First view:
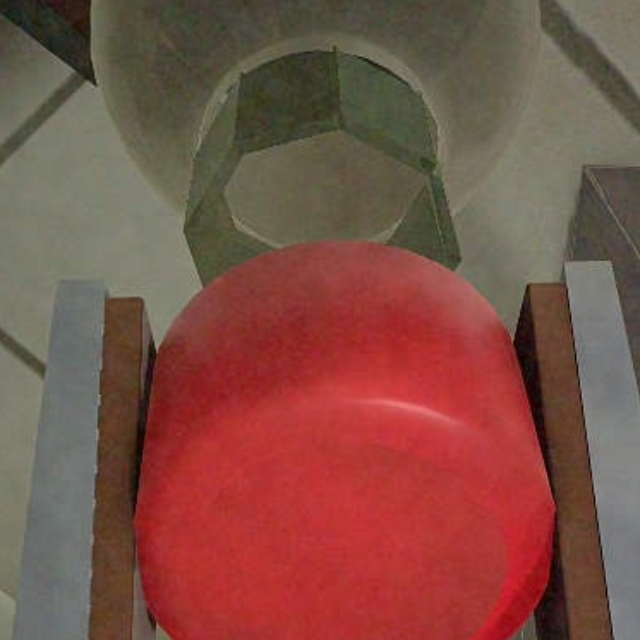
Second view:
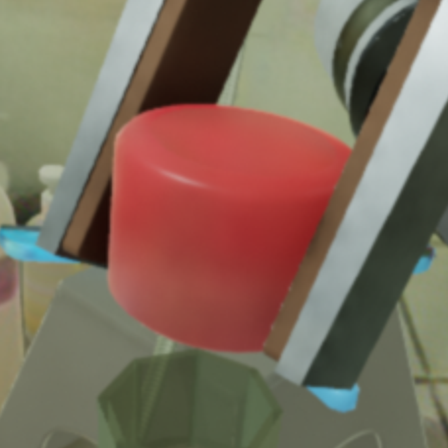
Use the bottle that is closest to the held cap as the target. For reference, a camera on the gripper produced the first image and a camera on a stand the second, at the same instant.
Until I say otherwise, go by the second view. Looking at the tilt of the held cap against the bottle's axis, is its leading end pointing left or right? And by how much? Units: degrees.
Left, 1 degree
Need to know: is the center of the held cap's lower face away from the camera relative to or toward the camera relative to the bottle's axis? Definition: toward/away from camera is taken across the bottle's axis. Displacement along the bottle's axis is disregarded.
Away
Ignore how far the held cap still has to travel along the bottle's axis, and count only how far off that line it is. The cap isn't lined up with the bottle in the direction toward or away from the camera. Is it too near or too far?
Too far
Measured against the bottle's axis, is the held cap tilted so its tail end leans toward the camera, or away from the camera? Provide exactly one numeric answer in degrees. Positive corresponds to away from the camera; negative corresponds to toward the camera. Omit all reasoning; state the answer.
4
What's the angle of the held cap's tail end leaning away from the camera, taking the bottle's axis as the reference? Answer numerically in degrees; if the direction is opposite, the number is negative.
4
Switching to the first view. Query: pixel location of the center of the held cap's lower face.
[335, 387]
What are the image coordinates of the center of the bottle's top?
[323, 246]
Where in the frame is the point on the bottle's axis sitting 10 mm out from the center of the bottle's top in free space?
[324, 296]
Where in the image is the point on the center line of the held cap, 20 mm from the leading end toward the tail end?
[345, 543]
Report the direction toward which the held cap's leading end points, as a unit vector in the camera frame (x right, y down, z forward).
[-0.04, -0.53, 0.85]
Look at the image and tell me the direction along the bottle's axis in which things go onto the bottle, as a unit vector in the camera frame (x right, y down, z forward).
[-0.02, -0.47, 0.88]
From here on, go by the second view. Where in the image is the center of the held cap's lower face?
[224, 297]
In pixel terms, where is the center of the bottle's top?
[191, 402]
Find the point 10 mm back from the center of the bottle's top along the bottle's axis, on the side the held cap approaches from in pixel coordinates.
[195, 346]
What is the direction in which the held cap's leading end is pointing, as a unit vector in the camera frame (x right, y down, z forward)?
[-0.17, 0.85, 0.50]
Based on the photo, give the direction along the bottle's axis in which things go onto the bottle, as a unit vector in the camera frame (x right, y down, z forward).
[-0.15, 0.81, 0.56]
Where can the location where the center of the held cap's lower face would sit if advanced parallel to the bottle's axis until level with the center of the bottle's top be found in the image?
[215, 380]
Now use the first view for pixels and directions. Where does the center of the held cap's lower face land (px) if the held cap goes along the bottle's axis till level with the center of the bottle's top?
[333, 306]
